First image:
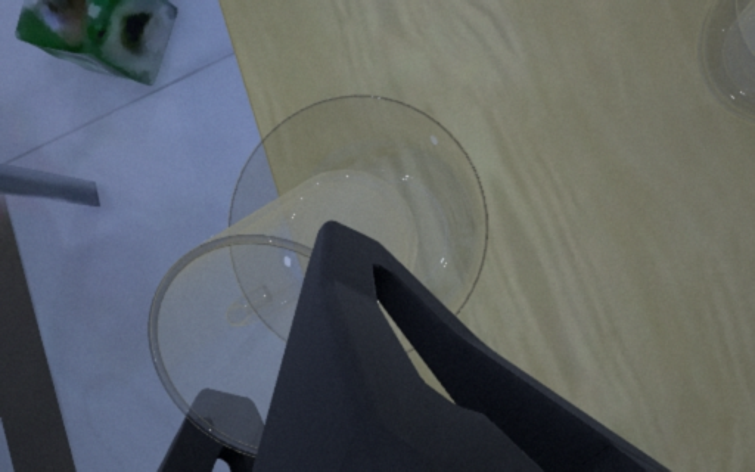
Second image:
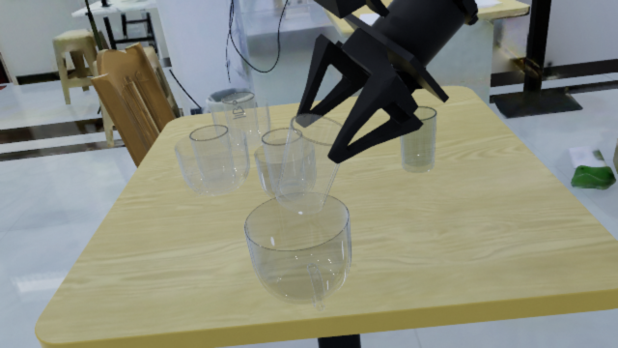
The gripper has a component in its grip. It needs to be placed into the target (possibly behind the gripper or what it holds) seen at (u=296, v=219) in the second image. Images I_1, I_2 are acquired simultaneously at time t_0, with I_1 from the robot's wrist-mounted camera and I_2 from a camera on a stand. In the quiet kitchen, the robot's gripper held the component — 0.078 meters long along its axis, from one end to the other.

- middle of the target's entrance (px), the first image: [351, 228]
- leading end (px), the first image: [349, 236]
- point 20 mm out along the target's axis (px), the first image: [335, 225]
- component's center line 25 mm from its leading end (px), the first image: [330, 263]
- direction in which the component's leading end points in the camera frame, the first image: [0.18, -0.32, 0.93]
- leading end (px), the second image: [299, 199]
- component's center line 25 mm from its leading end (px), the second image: [305, 178]
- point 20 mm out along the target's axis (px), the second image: [293, 201]
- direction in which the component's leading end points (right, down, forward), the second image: [-0.25, 0.82, 0.52]
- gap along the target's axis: 18.9 mm
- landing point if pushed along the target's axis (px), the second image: [301, 216]
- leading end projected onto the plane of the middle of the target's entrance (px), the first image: [363, 238]

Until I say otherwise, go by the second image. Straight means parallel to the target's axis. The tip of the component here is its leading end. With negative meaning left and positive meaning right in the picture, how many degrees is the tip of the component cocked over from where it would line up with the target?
-20.3°

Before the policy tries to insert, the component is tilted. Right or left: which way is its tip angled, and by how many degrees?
Left, 20.3 degrees

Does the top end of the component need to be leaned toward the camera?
No

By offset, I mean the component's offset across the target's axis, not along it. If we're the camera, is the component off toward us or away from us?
away from us

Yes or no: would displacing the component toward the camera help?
Yes

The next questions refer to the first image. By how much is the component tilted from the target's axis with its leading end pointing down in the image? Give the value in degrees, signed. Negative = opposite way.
-20.5
